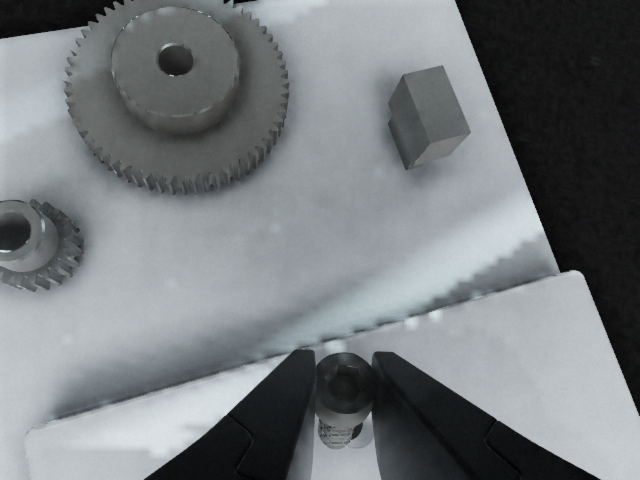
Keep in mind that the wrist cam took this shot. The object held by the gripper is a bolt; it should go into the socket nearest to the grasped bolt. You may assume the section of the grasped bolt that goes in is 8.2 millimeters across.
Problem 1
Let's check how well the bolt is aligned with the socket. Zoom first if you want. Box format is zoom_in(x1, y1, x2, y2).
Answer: zoom_in(260, 350, 390, 480)
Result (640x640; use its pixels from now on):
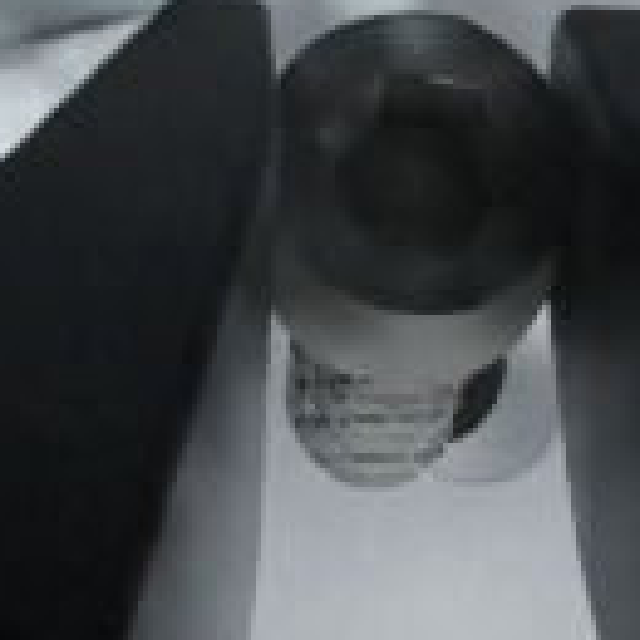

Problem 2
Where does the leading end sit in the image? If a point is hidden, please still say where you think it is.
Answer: [370, 400]

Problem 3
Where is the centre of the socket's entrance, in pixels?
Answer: [479, 385]

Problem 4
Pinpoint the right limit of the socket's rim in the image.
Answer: [567, 383]

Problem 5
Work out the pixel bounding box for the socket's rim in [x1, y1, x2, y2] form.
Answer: [391, 291, 566, 480]

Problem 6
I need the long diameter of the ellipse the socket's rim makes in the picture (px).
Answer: 190

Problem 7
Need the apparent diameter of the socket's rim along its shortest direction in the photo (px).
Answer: 174

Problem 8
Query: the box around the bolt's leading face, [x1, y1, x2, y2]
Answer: [283, 315, 456, 489]

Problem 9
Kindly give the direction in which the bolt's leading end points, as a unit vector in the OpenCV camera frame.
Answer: [-0.04, 0.62, 0.78]

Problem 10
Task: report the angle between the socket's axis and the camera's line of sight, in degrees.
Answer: 13

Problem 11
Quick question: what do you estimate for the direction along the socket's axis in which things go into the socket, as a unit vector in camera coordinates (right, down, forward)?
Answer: [-0.14, 0.25, 0.96]

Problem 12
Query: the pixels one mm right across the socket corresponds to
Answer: 19.5

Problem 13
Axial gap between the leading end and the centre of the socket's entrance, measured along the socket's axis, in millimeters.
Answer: Unclear when looking along the axis: roughly 1 to 16 mm. A side view would help.

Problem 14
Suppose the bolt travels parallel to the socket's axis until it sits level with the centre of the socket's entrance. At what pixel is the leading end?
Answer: [348, 388]

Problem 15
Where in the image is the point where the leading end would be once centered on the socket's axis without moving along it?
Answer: [507, 397]

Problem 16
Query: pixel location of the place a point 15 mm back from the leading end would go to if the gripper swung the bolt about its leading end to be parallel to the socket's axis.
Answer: [430, 435]

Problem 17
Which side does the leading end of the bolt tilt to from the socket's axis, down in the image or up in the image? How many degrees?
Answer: 24° down

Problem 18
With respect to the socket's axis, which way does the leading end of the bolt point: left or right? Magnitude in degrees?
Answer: 5° right

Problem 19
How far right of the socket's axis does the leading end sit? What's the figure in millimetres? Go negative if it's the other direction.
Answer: -6.7

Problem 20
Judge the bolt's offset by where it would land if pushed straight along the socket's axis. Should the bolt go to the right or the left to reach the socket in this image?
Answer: The right
